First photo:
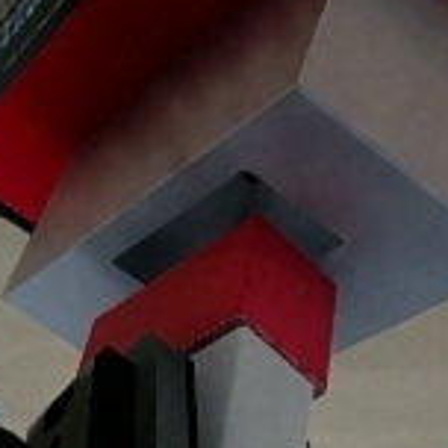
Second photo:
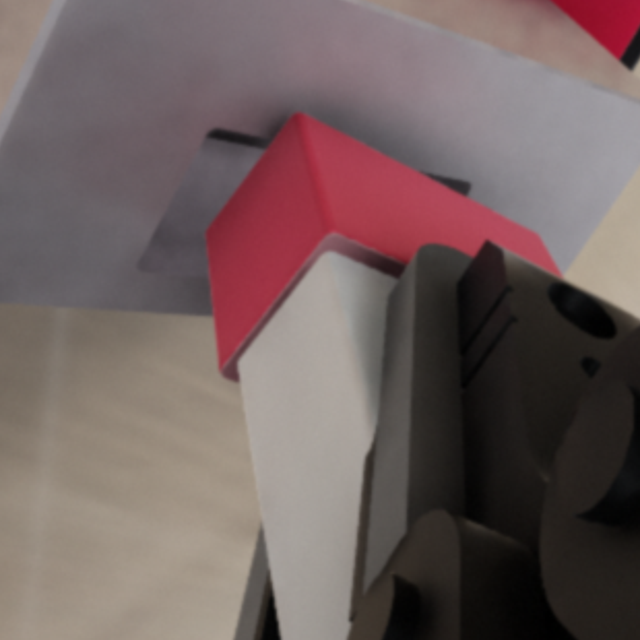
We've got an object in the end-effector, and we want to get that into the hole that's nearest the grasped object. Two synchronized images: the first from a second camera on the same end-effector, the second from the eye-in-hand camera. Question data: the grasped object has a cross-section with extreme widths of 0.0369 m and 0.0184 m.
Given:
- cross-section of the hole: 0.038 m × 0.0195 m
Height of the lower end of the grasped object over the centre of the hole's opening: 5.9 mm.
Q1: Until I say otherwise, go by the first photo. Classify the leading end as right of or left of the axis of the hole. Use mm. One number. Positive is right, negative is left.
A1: 1.4
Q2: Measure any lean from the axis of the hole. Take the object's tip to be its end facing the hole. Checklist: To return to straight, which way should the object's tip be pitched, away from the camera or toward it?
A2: The tip should be pitched 13° toward the camera.
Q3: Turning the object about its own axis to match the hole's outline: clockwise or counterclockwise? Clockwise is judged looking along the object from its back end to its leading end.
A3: counterclockwise
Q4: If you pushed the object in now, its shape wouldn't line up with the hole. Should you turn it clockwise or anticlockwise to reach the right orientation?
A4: Turn it anticlockwise.
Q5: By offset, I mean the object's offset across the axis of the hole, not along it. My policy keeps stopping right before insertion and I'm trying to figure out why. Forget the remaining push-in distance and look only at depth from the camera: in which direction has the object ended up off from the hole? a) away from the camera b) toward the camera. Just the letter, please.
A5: a
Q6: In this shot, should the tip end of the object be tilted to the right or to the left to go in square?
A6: It should be tilted to the right.
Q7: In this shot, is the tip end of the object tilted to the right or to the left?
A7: It's tilted to the left.
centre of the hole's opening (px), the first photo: (221, 252)
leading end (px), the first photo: (212, 304)
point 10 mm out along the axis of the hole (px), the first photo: (203, 303)
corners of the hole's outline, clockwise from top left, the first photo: (109, 261), (245, 168), (346, 243), (201, 324)
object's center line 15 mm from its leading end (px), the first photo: (197, 373)
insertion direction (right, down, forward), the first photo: [0.28, -0.71, 0.64]
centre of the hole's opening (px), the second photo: (319, 223)
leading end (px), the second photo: (383, 235)
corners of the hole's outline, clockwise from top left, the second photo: (210, 126), (474, 183), (402, 296), (133, 271)
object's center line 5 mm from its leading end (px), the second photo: (392, 261)
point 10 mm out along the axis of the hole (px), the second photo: (352, 278)
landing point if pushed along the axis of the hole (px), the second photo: (363, 204)
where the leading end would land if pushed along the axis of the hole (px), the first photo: (223, 275)
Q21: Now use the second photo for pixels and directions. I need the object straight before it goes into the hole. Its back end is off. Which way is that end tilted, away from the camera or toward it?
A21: Toward the camera.
